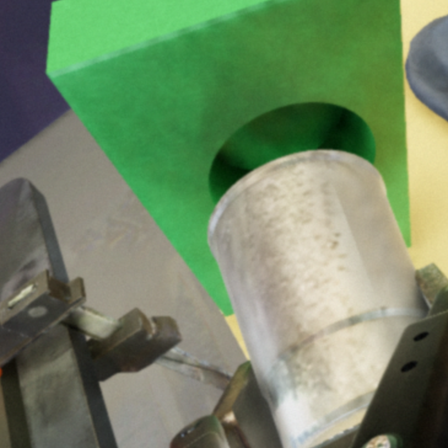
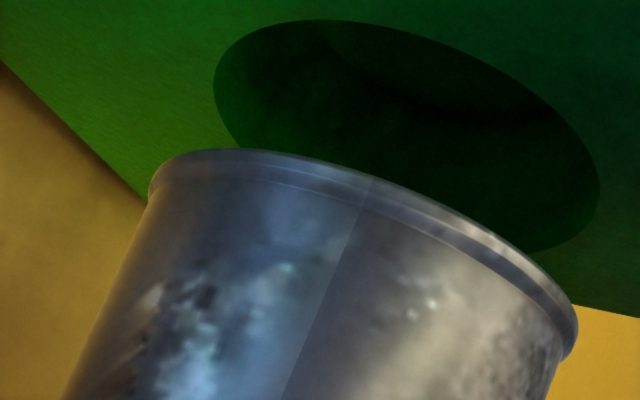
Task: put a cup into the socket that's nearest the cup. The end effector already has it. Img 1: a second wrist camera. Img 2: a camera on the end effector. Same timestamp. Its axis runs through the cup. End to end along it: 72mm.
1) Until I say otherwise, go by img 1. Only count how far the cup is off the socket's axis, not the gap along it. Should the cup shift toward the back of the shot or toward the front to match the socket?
Toward the back
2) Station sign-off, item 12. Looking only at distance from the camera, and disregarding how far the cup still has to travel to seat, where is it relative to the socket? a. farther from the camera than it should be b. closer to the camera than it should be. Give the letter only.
b
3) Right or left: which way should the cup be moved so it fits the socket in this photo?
right
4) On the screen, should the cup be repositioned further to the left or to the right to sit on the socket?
It should be repositioned further to the right.
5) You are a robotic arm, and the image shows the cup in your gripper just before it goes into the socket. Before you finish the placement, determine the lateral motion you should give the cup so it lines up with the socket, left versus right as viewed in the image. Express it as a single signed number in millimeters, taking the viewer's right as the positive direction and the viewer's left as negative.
+4.6 mm
